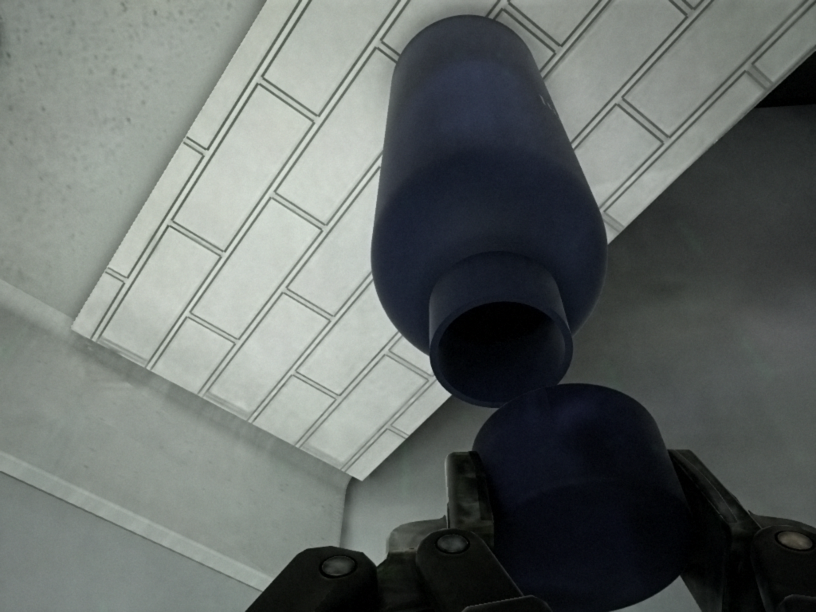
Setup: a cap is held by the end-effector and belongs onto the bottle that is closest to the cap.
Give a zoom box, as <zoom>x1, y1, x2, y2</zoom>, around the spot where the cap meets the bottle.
<zoom>336, 132, 816, 612</zoom>
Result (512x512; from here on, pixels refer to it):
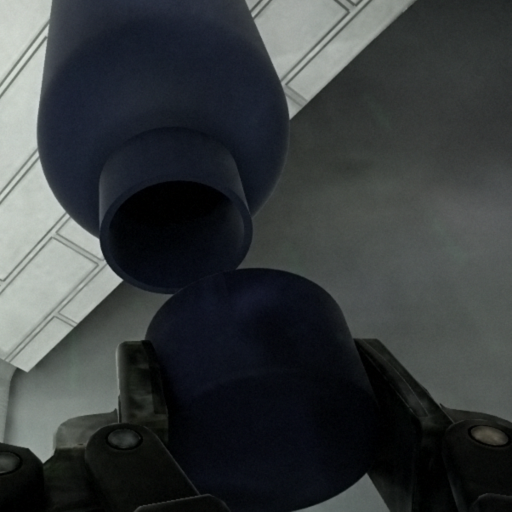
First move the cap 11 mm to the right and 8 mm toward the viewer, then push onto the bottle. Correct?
Not yet. That move goes the wrong way. Shift the cap 11 mm to the left and 8 mm toward the viewer. Then push it straight on.
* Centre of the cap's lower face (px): (243, 341)
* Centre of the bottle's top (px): (175, 237)
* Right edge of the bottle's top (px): (253, 224)
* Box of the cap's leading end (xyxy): [143, 264, 345, 408]
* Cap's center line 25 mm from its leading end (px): (265, 439)
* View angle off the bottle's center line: 38 deg
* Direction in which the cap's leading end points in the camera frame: [0.01, -0.56, 0.83]
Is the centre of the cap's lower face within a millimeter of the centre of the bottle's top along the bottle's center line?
No
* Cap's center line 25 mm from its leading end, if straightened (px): (264, 438)
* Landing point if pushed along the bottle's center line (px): (224, 255)
